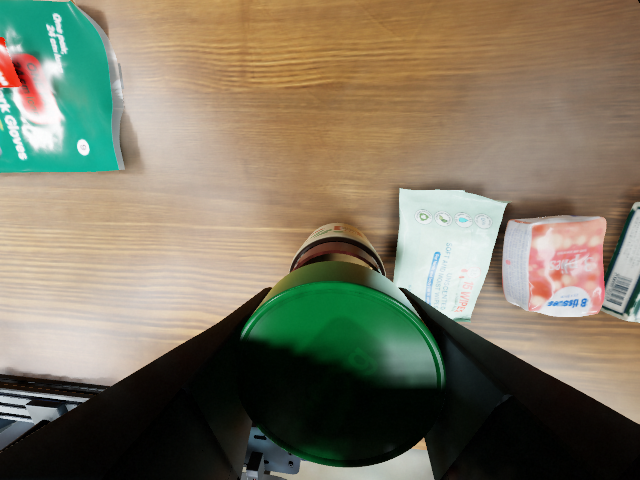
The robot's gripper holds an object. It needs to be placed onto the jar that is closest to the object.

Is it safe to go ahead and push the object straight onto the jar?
Not yet. Swing the object's rear end 4 degrees to the far side, pivoting on its leading end. Shift the object 0.7 mm left. Then push it straight on.
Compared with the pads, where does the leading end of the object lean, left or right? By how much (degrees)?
right, 3 degrees
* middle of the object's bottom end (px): (335, 338)
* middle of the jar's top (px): (335, 299)
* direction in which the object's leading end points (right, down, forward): [0.10, -0.16, 0.98]
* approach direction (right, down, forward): [0.10, -0.23, 0.97]
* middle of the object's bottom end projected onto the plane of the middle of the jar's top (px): (336, 300)
